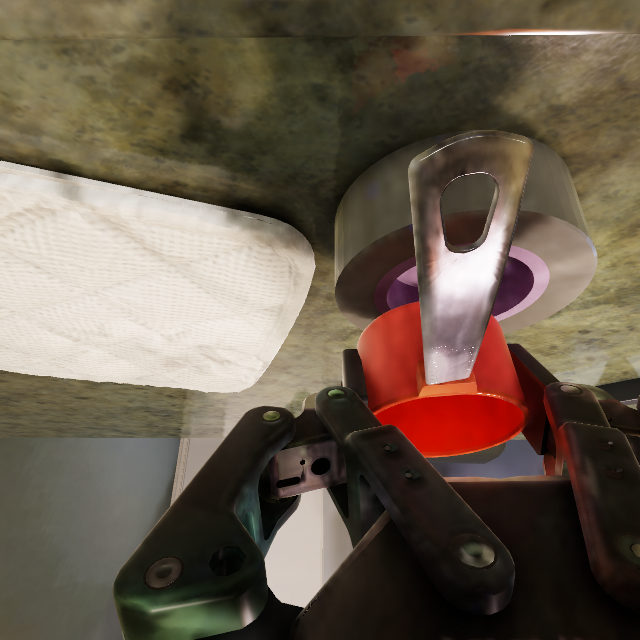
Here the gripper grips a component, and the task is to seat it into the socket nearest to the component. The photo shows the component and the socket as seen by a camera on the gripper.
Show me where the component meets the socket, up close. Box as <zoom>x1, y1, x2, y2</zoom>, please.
<zoom>260, 240, 600, 580</zoom>
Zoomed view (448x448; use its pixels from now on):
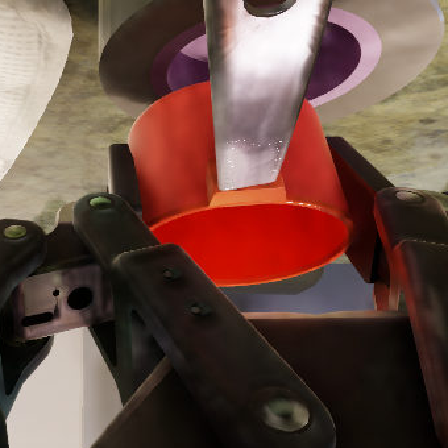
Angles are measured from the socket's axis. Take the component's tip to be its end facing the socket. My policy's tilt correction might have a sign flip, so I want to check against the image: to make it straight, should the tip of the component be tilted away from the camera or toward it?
The tip should be tilted toward the camera.
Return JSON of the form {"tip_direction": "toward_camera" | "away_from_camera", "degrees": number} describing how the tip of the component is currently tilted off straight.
{"tip_direction": "away_from_camera", "degrees": 8}
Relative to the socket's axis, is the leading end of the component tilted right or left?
Left
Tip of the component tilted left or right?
Left
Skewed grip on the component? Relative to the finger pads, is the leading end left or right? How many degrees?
0 deg
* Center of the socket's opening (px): (260, 71)
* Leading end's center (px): (219, 128)
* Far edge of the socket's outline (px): (262, 111)
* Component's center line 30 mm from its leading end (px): (235, 229)
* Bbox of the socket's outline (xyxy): [166, 15, 361, 113]
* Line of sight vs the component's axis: 57 deg
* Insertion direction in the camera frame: [0.01, -0.89, 0.46]
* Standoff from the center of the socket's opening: 16.8 mm
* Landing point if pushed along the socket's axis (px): (213, 76)
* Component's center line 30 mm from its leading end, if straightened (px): (230, 235)
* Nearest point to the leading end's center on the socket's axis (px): (268, 124)
